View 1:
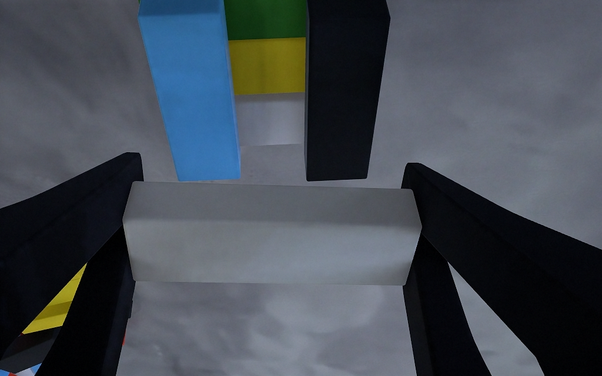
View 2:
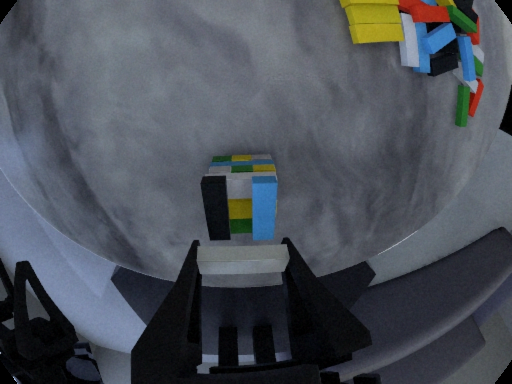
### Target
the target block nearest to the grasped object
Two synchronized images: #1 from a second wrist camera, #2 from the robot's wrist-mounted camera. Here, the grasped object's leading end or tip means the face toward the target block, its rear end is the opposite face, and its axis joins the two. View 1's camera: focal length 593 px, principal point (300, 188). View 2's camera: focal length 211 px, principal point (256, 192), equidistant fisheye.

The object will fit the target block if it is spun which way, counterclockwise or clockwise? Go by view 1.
counterclockwise
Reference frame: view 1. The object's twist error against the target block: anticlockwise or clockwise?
The twist error is clockwise.
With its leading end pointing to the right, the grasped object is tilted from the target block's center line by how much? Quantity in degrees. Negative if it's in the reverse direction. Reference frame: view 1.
2
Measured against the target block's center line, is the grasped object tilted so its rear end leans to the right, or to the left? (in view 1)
left
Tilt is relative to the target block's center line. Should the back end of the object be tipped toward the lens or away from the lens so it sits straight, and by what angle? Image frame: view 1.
Away from the lens, 10°
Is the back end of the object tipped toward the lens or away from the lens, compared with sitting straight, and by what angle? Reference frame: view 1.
Toward the lens, 10°
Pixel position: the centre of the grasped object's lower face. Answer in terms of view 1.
(273, 215)
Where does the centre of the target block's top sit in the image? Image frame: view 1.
(268, 68)
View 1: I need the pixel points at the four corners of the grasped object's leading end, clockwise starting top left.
(132, 179), (413, 187), (397, 247), (142, 242)
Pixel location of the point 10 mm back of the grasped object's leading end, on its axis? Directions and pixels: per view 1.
(273, 254)
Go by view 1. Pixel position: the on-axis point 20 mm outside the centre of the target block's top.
(270, 130)
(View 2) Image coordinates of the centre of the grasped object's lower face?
(242, 252)
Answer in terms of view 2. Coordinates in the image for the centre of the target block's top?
(240, 210)
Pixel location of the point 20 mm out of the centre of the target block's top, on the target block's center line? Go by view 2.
(241, 228)
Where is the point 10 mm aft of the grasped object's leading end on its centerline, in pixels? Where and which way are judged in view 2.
(243, 267)
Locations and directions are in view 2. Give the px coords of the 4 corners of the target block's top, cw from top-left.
(228, 201), (252, 201), (252, 218), (229, 219)
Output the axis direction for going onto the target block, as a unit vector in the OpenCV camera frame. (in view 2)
[-0.08, -0.53, 0.85]
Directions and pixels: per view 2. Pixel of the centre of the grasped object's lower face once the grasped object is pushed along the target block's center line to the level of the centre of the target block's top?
(240, 210)
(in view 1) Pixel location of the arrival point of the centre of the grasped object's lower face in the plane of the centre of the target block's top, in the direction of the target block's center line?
(267, 69)
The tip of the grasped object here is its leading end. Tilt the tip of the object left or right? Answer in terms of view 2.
Right
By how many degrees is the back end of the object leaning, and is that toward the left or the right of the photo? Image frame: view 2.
2°, toward the right.
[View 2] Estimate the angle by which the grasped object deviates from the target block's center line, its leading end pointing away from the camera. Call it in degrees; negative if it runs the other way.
-10
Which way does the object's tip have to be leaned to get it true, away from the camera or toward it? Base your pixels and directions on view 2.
Away
